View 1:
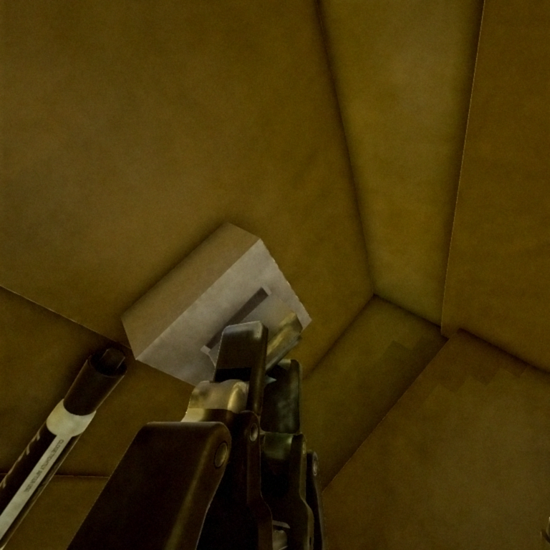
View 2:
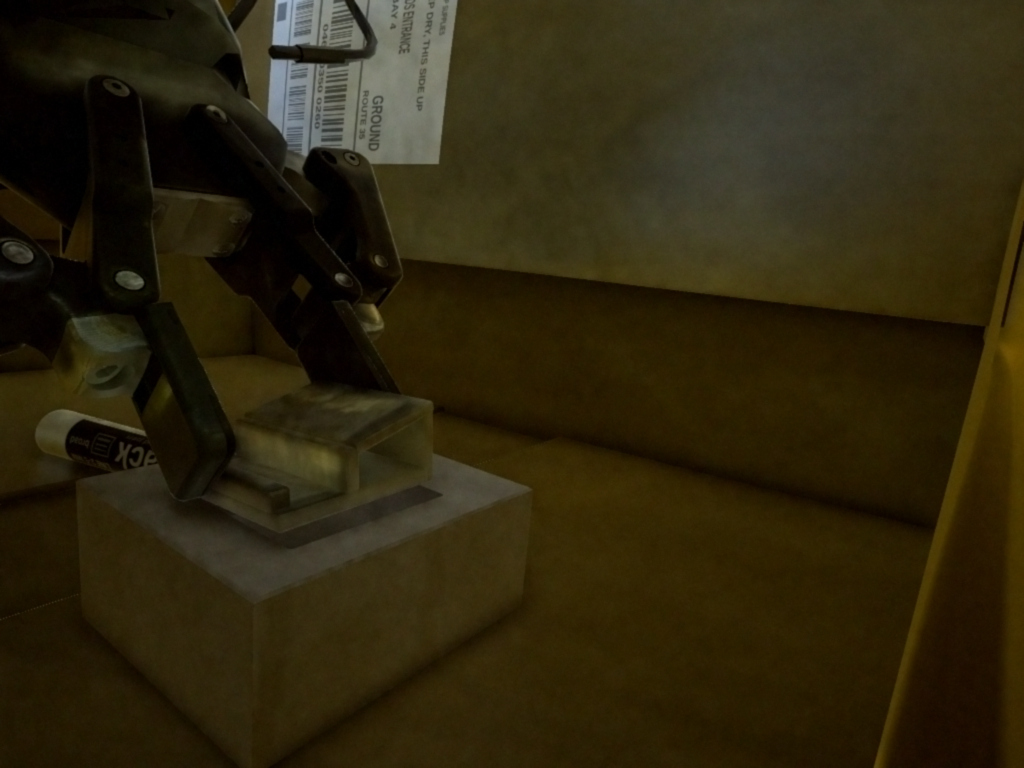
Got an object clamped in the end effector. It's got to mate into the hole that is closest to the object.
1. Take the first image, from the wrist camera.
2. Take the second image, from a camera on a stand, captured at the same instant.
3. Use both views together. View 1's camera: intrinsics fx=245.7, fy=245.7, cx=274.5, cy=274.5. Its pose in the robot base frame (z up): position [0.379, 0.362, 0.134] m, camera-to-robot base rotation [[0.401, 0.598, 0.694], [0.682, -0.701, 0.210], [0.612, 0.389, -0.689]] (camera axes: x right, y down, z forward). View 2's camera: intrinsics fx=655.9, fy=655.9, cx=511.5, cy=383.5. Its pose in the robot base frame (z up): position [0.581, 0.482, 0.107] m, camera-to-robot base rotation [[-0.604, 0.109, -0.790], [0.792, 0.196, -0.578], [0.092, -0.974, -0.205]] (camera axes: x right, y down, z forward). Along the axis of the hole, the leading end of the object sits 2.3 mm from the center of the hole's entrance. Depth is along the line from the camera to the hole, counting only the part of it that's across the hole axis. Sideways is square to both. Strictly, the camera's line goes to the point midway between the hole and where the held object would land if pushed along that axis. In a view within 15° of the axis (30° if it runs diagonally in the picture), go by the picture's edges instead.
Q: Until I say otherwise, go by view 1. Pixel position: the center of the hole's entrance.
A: [253, 334]

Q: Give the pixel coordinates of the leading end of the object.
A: [258, 338]

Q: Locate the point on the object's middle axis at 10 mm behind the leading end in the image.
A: [268, 350]

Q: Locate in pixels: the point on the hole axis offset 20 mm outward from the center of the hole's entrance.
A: [276, 356]

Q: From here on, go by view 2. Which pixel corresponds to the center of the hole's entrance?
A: [313, 489]

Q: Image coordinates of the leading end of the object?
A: [304, 483]

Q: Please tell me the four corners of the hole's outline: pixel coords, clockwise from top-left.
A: [175, 484], [330, 449], [444, 495], [290, 550]

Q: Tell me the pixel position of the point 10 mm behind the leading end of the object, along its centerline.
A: [303, 441]

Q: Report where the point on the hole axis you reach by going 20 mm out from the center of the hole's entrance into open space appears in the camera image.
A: [316, 408]

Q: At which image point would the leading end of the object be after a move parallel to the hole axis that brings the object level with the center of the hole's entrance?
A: [304, 492]

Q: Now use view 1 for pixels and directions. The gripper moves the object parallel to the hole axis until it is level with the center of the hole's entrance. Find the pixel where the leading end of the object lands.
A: [256, 336]

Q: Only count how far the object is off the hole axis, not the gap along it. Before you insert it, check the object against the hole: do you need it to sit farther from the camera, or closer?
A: Closer

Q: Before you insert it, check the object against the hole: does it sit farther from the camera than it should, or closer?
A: Farther

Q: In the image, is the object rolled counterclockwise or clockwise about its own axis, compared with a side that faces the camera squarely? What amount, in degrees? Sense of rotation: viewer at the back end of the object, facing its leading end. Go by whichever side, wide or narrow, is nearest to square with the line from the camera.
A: counterclockwise, 4 deg

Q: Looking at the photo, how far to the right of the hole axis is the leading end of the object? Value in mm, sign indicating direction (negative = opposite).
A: 0.2

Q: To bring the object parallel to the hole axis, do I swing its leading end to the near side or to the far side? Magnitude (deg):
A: far side, 1 deg

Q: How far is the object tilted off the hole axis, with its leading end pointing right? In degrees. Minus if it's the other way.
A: 4

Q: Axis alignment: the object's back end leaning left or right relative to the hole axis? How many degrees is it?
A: left, 4 deg
